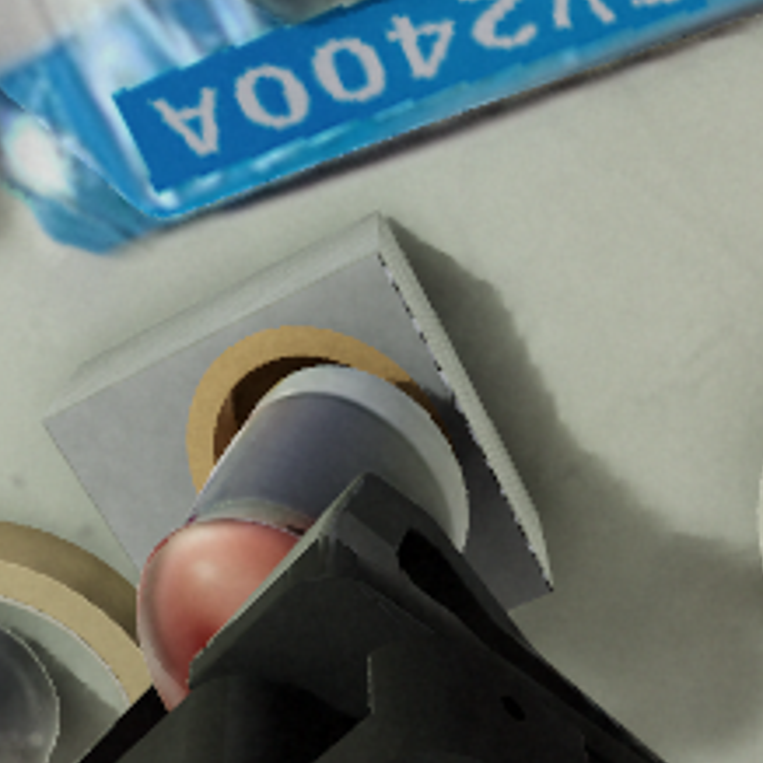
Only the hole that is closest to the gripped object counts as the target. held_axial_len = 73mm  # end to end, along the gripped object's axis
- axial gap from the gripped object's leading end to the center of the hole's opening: 12.9 mm
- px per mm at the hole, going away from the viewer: 4.6
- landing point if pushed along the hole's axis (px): [358, 461]
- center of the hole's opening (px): [325, 474]
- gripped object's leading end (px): [356, 489]
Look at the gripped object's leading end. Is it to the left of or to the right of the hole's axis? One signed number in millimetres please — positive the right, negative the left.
6.2
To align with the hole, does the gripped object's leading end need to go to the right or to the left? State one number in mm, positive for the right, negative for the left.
-6.2
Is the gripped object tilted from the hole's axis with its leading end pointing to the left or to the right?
right
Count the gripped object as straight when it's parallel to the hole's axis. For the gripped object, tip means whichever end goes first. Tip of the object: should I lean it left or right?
Left.
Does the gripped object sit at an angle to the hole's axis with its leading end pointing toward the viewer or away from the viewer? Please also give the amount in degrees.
3° away
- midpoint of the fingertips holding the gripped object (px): [307, 584]
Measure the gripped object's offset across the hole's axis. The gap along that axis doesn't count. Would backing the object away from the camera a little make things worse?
No
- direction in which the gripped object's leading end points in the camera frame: [0.29, -0.34, 0.90]
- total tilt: 9°
